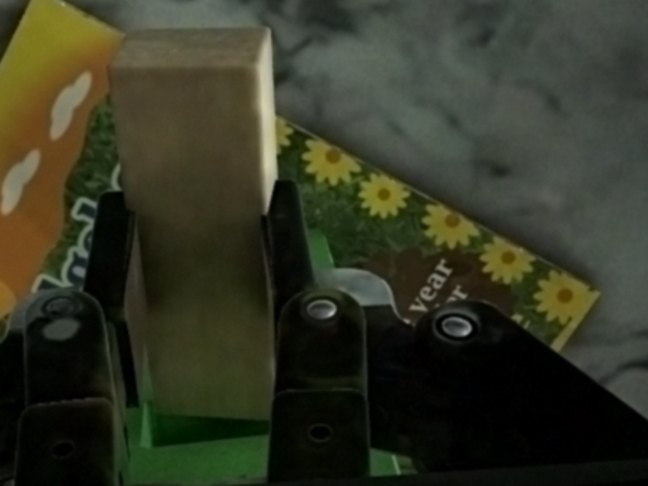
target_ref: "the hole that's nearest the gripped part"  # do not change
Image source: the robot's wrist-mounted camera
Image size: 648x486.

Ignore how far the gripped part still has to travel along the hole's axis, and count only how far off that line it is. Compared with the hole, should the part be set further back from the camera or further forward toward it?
Further back

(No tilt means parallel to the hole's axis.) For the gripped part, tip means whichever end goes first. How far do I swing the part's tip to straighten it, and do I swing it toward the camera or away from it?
14°, toward the camera

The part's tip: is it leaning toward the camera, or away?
away

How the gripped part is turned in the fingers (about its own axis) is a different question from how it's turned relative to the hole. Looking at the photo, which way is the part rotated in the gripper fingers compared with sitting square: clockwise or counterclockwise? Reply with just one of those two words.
clockwise

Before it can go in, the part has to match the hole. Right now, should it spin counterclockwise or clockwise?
counterclockwise

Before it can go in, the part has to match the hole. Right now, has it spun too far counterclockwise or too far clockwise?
clockwise

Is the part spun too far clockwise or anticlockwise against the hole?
clockwise

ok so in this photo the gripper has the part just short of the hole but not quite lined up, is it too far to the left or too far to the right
too far to the right

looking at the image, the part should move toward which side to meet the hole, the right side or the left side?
the left side

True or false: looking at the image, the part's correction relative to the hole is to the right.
False
